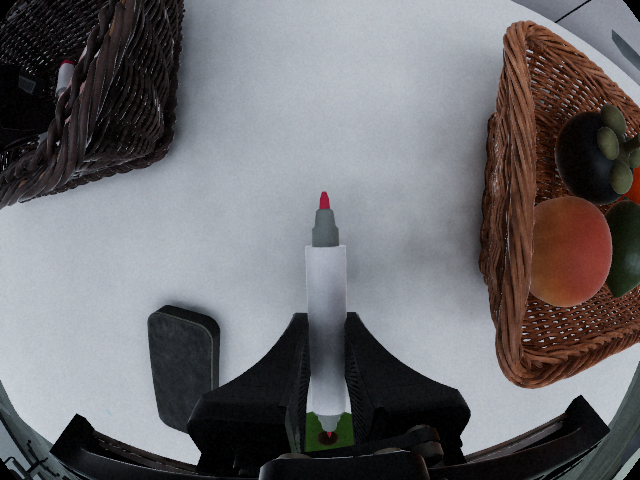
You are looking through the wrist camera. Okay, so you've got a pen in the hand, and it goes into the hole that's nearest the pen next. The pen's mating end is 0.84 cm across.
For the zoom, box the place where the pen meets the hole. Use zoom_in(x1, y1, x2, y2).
zoom_in(290, 380, 390, 480)
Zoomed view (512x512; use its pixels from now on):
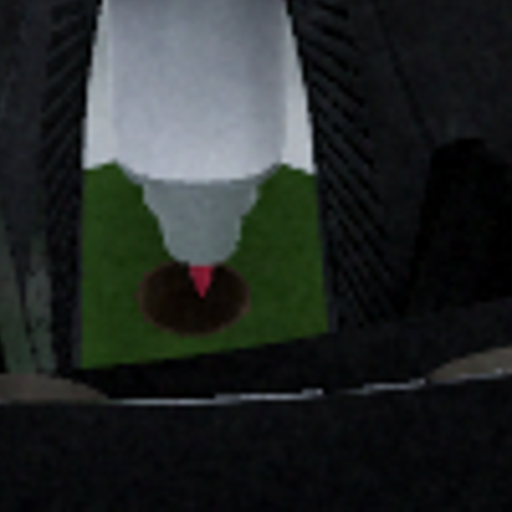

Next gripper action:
Tilt the pen's rear end 3° towards the camera, pivoting on its leading end. Move the pen 4 mm away from the camera. Then slide it straight in.

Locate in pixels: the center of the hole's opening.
[193, 295]

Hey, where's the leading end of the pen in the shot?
[202, 293]

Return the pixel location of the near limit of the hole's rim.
[192, 332]

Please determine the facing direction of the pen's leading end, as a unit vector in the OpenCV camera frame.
[0.03, 1.00, 0.05]

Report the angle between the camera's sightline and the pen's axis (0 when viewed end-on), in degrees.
45°

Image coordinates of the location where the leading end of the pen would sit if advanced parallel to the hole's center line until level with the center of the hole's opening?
[201, 322]

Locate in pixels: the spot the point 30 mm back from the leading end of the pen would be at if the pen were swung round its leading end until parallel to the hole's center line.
[205, 87]
